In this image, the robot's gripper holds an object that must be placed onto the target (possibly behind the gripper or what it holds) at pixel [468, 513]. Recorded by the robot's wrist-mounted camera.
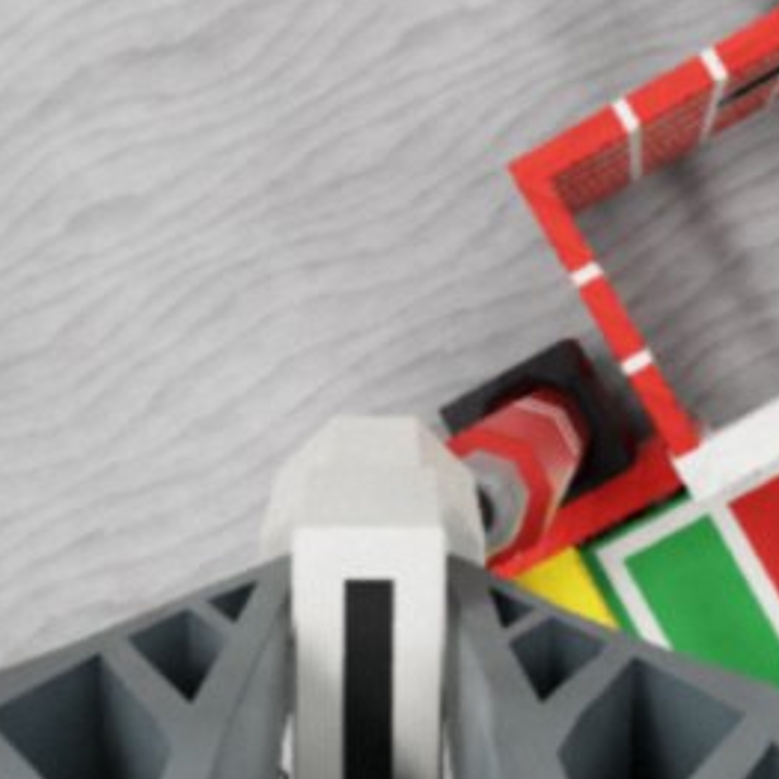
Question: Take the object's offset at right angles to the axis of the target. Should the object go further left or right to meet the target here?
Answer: right
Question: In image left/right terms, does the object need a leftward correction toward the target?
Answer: No
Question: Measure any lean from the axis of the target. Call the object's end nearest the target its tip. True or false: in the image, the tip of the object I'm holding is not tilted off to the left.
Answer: False
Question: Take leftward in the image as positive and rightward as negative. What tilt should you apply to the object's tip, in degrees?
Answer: -9°
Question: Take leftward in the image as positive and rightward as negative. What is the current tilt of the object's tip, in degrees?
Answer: 9°
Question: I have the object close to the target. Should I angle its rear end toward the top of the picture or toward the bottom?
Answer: Top
